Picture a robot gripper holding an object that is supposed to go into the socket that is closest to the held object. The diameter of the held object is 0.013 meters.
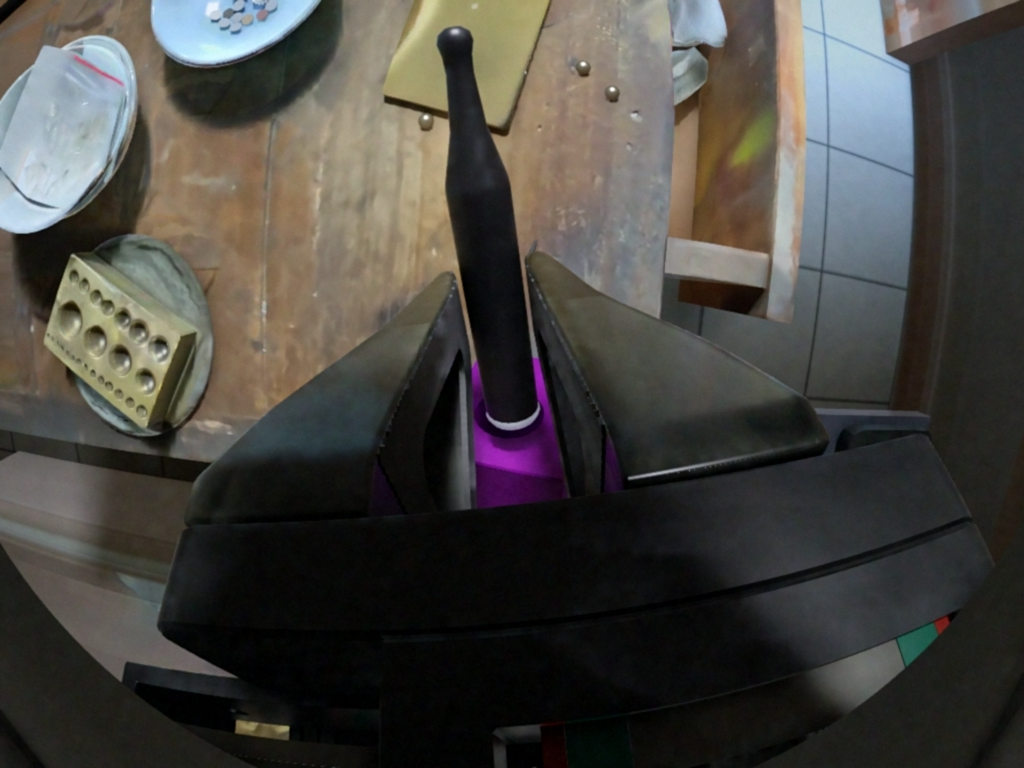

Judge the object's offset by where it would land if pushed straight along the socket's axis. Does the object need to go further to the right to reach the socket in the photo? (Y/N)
N
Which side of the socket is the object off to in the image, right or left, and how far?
Right, 1.2 mm
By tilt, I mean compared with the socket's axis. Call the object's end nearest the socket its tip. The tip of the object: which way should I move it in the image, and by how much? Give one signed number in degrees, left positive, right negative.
6°
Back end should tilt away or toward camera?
toward
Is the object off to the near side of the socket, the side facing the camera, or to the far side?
near
